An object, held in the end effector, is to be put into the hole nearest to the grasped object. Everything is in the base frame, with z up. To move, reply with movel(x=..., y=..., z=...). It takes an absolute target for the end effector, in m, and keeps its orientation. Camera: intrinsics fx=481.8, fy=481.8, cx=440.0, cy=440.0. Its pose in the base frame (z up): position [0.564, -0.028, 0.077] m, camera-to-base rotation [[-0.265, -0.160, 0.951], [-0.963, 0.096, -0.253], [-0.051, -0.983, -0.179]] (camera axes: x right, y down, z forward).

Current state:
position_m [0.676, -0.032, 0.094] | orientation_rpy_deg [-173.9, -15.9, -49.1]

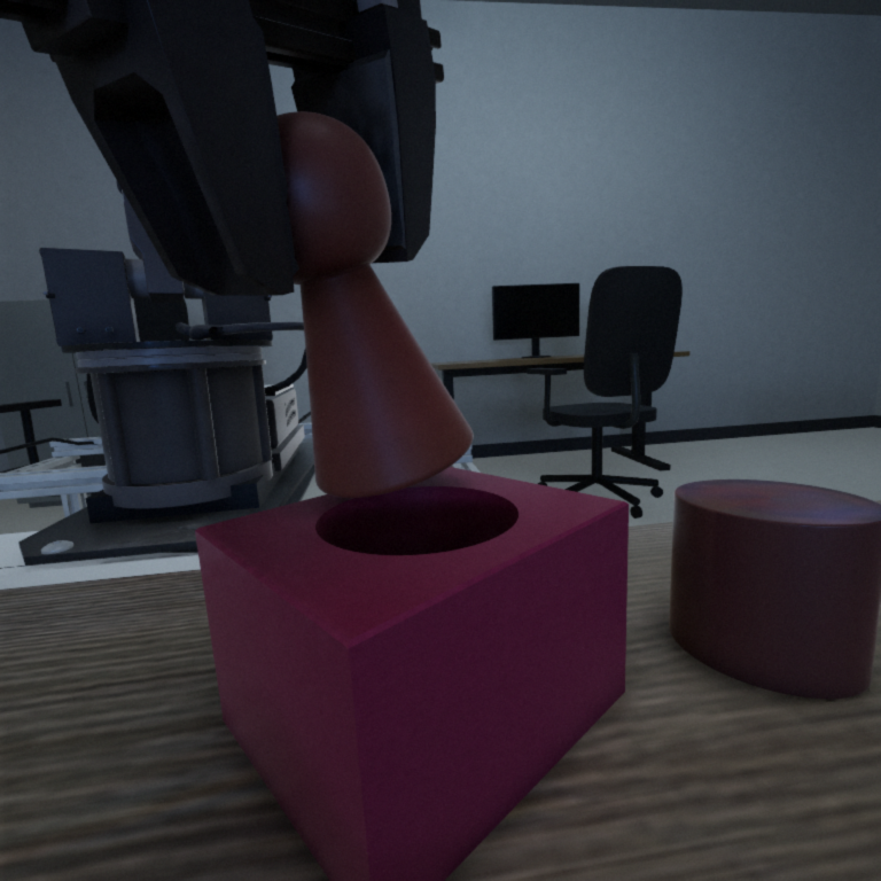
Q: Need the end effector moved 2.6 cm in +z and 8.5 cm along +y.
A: movel(x=0.676, y=0.053, z=0.120)
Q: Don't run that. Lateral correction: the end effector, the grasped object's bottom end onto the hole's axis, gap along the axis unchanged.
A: movel(x=0.656, y=-0.032, z=0.094)
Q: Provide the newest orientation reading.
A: [-173.9, -15.9, -49.1]
